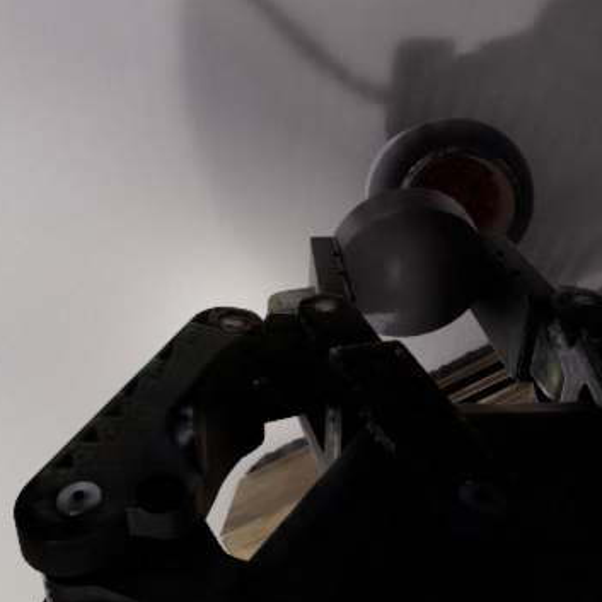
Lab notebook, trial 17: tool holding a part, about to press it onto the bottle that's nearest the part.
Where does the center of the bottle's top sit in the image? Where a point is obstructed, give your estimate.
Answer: (461,207)
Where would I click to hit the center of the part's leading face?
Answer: (401,254)
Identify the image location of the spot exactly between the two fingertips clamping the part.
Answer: (402,269)
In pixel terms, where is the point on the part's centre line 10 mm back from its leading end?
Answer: (409,274)
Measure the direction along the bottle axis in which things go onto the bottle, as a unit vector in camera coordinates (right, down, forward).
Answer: [0.15, -0.18, 0.97]
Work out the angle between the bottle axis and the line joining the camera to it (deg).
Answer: 10
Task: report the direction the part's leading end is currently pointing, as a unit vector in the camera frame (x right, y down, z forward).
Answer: [-0.01, -0.53, 0.85]
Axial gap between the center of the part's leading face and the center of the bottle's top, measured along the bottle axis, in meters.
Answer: Hard to tell when looking along the axis: about 0.0250 to 0.0460 m. A look from the side would help.
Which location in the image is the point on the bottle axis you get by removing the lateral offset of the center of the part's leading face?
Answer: (478,217)
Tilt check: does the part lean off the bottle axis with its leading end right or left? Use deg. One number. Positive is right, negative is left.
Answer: -8
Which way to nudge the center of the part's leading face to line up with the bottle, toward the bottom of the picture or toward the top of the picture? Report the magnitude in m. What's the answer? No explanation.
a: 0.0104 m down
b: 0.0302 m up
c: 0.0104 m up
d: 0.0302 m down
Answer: c
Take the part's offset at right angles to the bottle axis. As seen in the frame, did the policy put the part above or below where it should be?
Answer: Below
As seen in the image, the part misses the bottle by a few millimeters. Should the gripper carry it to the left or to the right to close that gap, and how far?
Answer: To the right, 19.3 mm
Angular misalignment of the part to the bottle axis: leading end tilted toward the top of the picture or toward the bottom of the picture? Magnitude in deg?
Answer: 22° up
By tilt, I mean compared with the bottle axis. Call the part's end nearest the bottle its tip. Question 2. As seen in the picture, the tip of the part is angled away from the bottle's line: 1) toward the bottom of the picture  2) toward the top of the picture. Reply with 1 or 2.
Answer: 2
